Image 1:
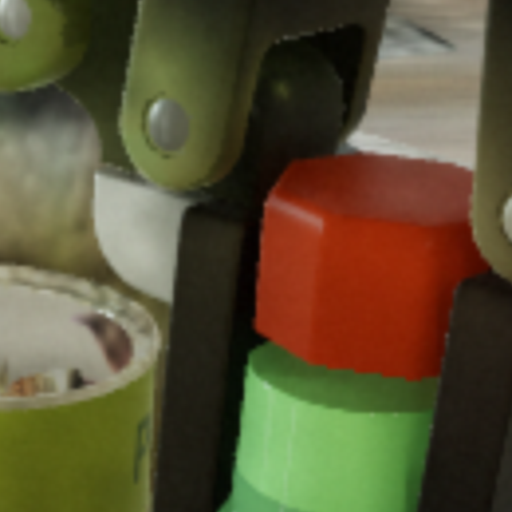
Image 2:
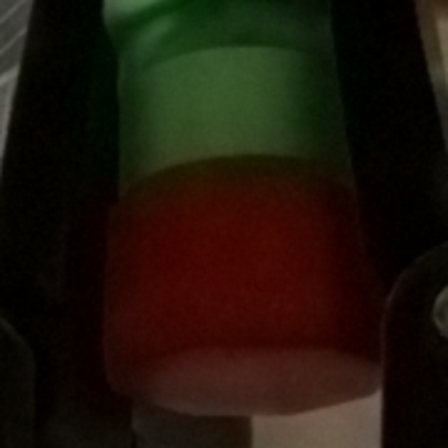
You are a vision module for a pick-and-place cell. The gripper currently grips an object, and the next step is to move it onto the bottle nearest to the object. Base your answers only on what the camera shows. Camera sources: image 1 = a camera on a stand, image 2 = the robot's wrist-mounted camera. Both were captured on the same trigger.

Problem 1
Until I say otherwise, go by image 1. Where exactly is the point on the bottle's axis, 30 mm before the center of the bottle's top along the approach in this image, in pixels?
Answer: (397, 39)

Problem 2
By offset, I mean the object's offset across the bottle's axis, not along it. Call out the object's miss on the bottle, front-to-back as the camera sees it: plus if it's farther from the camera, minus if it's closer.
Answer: +1 mm

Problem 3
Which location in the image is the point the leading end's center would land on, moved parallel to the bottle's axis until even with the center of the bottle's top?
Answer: (378, 362)

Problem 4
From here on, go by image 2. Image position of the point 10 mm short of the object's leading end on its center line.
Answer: (252, 345)

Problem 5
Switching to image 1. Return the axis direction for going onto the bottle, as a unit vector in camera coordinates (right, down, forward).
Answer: [-0.07, 0.84, 0.53]

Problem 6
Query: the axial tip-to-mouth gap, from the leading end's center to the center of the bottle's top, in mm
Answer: 3 mm

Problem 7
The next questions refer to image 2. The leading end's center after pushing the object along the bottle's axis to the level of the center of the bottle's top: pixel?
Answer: (247, 203)

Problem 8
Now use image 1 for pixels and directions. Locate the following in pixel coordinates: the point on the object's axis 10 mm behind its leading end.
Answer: (393, 224)

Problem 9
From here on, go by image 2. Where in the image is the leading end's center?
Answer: (248, 236)

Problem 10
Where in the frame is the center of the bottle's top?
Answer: (245, 212)

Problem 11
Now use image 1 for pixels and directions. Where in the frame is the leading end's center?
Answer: (382, 329)

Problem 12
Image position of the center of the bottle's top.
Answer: (363, 365)

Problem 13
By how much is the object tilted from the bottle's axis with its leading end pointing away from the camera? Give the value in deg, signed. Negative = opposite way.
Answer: -1
